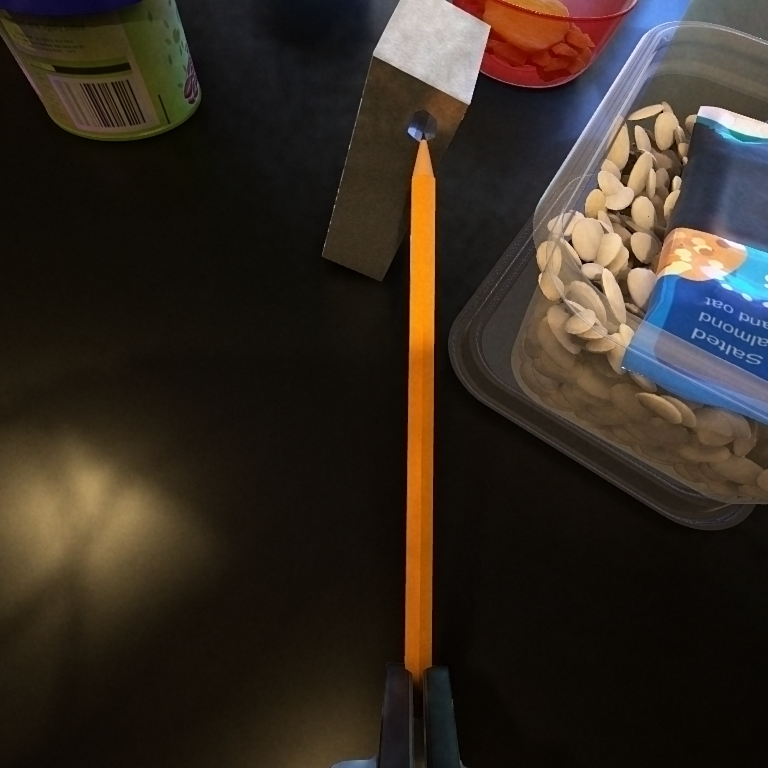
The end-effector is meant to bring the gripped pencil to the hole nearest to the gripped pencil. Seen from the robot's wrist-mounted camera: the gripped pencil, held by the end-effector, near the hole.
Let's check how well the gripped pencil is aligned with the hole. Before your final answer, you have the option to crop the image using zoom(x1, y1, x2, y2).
zoom(340, 80, 500, 240)
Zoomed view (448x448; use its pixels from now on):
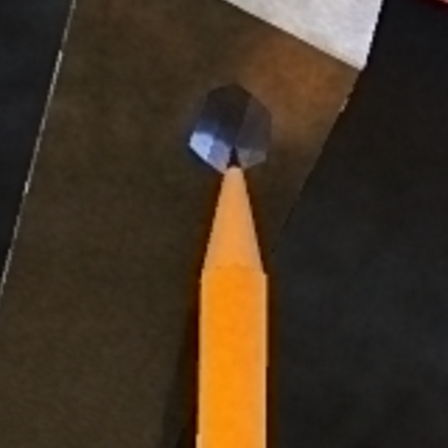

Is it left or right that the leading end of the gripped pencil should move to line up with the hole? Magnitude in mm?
left, 1 mm

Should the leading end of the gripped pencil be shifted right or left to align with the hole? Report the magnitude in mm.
left, 1 mm

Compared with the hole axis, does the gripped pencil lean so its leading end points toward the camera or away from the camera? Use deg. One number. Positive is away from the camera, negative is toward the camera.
-18.5

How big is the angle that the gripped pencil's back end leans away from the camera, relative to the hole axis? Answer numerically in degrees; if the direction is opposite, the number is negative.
18.5

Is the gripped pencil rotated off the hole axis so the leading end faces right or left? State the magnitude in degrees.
left, 16.9°

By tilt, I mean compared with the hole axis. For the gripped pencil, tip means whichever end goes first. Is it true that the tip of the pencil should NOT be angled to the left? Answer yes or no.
yes
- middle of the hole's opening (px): (230, 129)
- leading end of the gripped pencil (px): (234, 147)
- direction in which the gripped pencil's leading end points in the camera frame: [0.02, -0.99, 0.10]
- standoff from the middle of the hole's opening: 3 mm
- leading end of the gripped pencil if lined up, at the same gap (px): (224, 144)
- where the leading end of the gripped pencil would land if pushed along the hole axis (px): (239, 133)
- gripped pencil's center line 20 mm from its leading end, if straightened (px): (194, 262)
